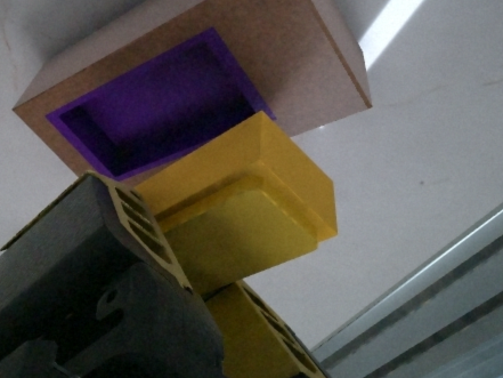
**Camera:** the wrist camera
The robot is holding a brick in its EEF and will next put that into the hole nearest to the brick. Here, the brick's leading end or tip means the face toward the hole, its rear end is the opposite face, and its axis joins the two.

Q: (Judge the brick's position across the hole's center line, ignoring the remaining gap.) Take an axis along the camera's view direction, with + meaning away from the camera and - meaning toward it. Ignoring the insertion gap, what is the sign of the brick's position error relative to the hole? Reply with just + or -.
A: -

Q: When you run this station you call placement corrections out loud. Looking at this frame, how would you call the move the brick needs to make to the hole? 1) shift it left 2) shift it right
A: 1

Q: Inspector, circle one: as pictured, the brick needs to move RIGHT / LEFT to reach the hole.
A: Left

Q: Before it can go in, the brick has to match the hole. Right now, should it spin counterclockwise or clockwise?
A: clockwise
